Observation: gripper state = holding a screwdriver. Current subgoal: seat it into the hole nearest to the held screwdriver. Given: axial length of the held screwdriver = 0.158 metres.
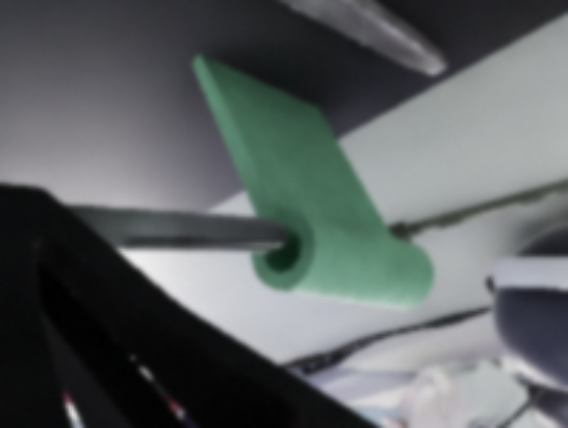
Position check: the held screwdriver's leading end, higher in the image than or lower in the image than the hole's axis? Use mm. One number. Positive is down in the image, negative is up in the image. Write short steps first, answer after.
Leading end at [279, 235], hole at [282, 249]
Gap along the axis ≈ 1.9 mm
Pushed straight in, it lands at [283, 236]
Its miss has a component of 12.9 px up in the image
Scale that way ≈ 4.09 px/mm
Offset = 12.9 / 4.09 = 3.2 mm
So: -3.2
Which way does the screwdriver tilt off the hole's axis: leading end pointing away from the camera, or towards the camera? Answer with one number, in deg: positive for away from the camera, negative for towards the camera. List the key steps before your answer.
If it were straight, the screwdriver would be seen about 40° from end-on
It's seen about 39° from end-on
Its back end leans 40 - 39 = 1° towards the camera, so its leading end points away from the camera
So: +1
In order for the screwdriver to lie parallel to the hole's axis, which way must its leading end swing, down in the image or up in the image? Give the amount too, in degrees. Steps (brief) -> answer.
Leading end at [279, 235]
50 mm back along its center line: [118, 229]
If it were straight, that would be at [119, 197]
The difference has a component of 30.7 px down in the image
At about 5.13 px/mm, that's 30.7 / 5.13 = 6.0 mm
Its back end leans asin(6.0 / 50) = 7° that way, so its leading end points up in the image
So: down, 7°
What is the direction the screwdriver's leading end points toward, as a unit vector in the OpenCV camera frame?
[0.69, 0.02, 0.73]
